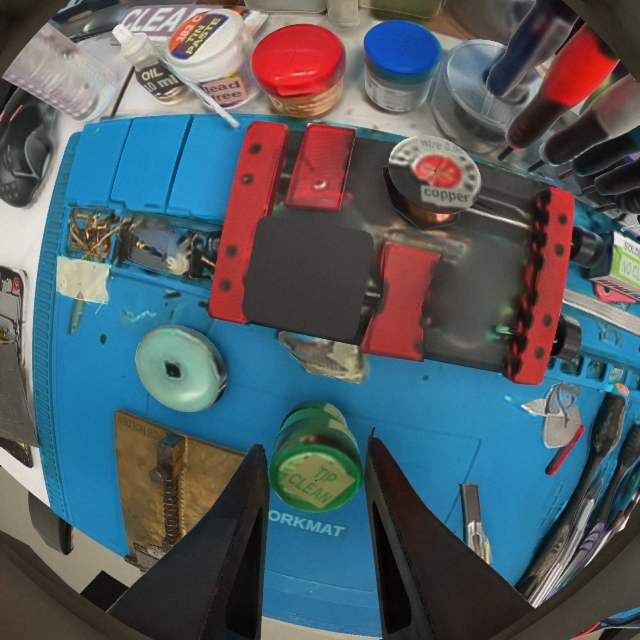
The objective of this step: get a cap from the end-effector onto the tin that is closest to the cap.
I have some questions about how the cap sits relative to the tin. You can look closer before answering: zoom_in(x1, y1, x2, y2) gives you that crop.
zoom_in(250, 380, 430, 560)
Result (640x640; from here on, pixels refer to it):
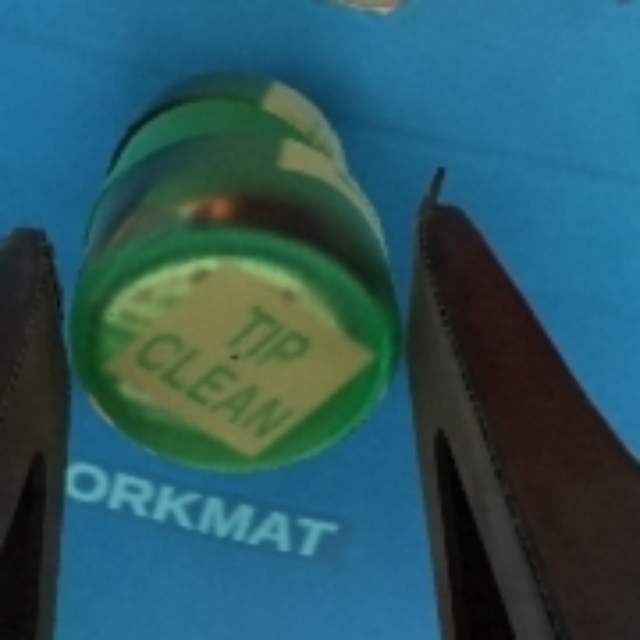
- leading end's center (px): (236, 265)
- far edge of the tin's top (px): (177, 357)
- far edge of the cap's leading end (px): (201, 380)
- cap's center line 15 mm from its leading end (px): (235, 344)
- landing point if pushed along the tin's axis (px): (241, 243)
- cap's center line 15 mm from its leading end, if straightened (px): (215, 342)

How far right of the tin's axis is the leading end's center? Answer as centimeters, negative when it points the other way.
0.3

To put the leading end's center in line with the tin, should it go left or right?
left

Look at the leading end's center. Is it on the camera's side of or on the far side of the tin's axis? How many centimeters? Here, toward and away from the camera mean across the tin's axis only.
camera's side, 0.3 cm

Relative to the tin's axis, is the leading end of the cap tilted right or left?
left
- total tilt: 6.7°
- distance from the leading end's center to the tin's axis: 0.4 cm
